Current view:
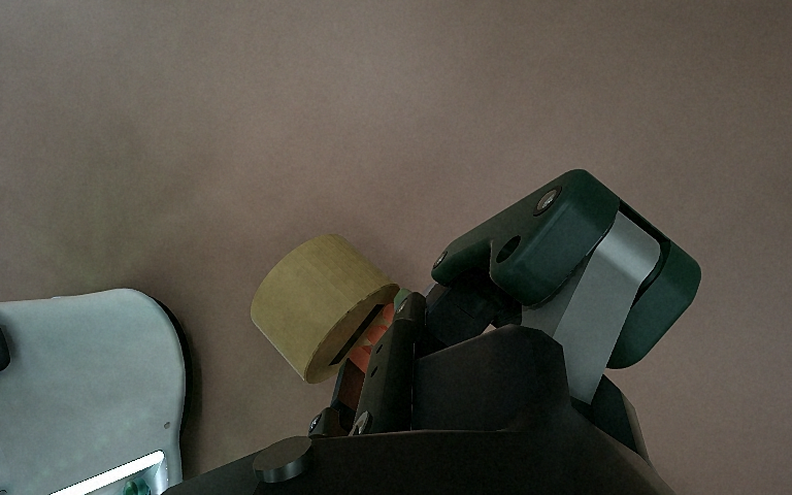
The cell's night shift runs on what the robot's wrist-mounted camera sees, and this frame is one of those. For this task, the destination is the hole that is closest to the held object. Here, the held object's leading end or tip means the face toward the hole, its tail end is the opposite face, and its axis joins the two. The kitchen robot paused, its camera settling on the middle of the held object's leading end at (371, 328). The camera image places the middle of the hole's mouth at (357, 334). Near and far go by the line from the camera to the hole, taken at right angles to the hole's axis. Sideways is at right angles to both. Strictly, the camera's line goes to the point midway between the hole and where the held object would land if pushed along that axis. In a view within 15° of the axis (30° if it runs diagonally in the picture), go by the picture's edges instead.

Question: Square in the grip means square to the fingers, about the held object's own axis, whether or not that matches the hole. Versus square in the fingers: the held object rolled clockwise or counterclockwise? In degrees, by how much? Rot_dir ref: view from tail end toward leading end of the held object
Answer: 1° clockwise
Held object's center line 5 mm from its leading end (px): (380, 335)
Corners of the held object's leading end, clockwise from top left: (389, 300), (395, 301), (354, 354), (346, 355)
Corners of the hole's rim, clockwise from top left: (376, 304), (384, 304), (338, 363), (327, 366)
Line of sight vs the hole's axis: 73°
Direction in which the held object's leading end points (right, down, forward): [-0.72, -0.59, 0.36]
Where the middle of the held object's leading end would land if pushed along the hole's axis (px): (367, 323)
